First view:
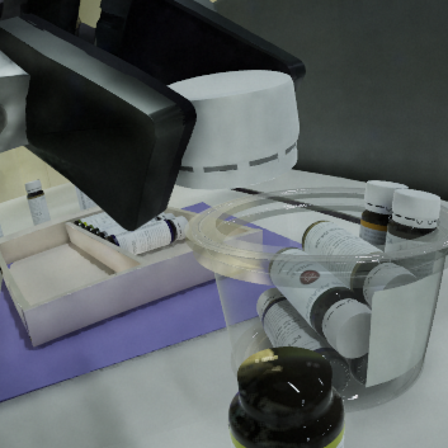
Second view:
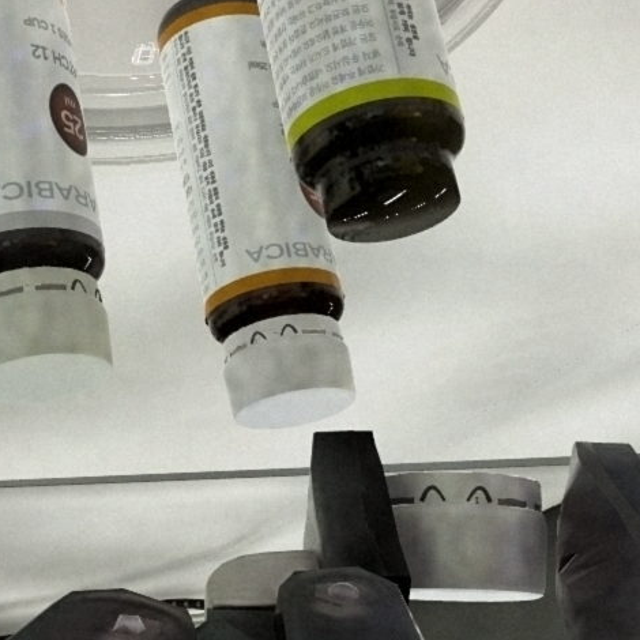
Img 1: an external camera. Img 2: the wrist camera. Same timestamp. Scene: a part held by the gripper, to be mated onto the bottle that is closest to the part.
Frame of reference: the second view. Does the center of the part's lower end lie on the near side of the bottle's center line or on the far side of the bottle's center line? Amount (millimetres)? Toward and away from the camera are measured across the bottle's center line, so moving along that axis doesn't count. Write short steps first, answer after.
The second view: leading end at [453, 482], bottle at [393, 213]
The first view: leading end at [232, 163], bottle at [284, 371]
Let g be the gap along the axis, d the offset away from the second view's camera, and s the offset to the right in the second view
s ≈ -0.3 mm
In the second view it looks 33.3 mm out along the axis: 0.92 g + 0.39 d = 33.3
In the first view it looks -5.8 mm across the axis (right is positive): 0.94 d + 0.35 s = -5.8
Solving: g = 38.8 mm, d = -6.1 mm
=> 6.1 mm to the near side

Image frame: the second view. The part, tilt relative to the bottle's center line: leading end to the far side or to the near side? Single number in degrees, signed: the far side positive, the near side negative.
-4

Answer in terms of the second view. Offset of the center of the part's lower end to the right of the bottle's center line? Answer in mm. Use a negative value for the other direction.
-0.3

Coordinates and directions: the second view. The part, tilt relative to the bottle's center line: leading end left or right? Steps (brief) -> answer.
Leading end at [453, 482]
10 mm back along its center line: [453, 566]
If it were straight, that would be at [472, 563]
The difference has a component of 18.7 px left
At about 8.45 px/mm, that's 18.7 / 8.45 = 2.2 mm
Its rear end leans asin(2.2 / 10) = 13° that way, so its leading end points right
=> Right
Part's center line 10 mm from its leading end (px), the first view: [222, 104]
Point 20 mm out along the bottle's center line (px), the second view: [426, 352]
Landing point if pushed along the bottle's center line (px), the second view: [387, 196]
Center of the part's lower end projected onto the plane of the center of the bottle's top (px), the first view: [254, 367]

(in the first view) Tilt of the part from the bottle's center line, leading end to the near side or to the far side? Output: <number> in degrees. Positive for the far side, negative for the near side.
13

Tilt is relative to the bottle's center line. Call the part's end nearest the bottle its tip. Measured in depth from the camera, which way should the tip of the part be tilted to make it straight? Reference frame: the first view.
Toward the camera
